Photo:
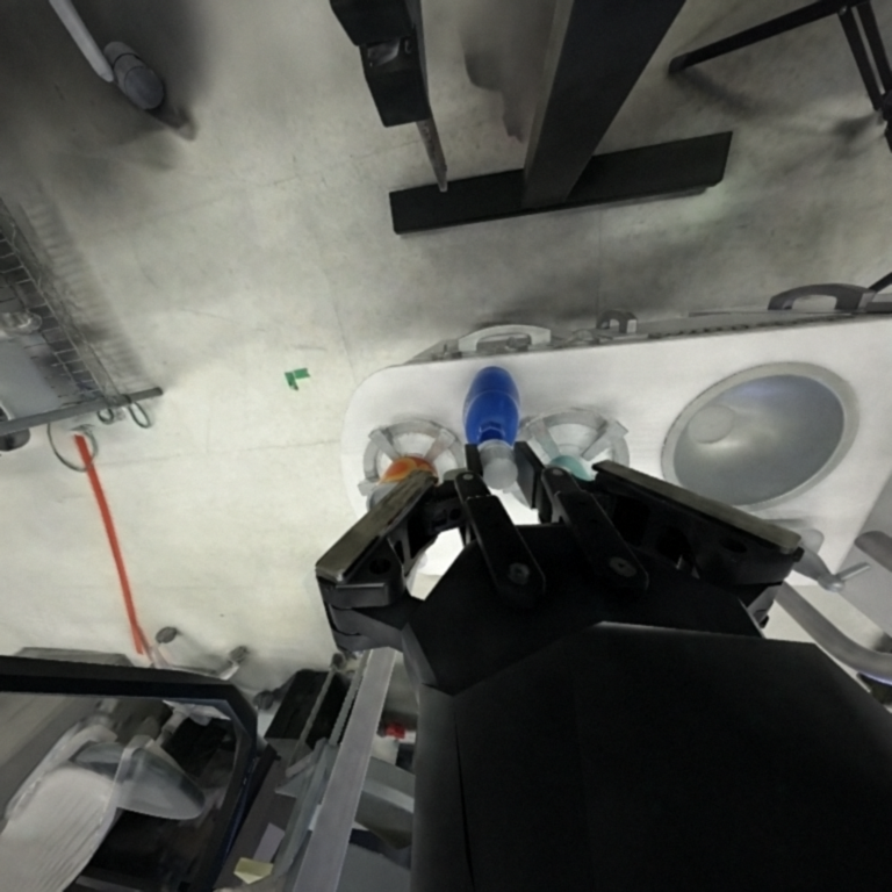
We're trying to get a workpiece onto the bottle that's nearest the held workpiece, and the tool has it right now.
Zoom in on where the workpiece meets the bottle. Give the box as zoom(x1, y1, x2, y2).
zoom(440, 380, 560, 500)
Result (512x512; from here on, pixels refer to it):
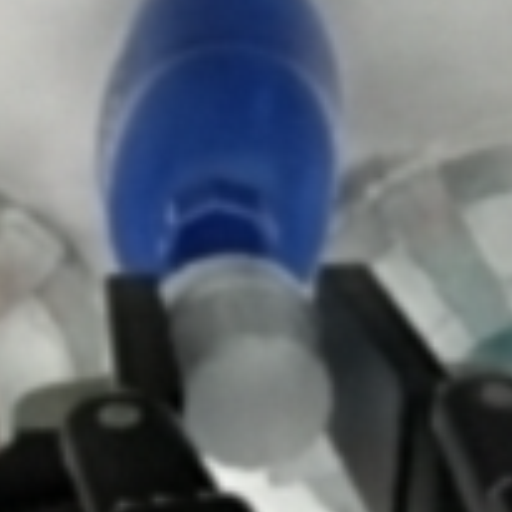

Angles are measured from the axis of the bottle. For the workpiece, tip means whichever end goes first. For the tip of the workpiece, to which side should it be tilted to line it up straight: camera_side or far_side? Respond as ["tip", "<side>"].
["tip", "camera_side"]

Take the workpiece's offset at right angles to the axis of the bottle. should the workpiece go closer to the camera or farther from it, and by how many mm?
farther from the camera, 2.7 mm

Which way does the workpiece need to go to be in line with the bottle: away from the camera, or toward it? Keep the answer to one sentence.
It needs to go away from the camera.

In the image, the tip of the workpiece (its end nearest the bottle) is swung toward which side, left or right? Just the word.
left
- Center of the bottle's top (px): [218, 254]
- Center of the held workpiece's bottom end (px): [227, 336]
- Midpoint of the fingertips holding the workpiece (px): [232, 334]
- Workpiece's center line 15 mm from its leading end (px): [246, 378]
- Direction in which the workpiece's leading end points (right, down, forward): [-0.01, -0.32, 0.95]
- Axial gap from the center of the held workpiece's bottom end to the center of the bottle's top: 35.9 mm
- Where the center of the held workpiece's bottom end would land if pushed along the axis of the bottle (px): [226, 239]
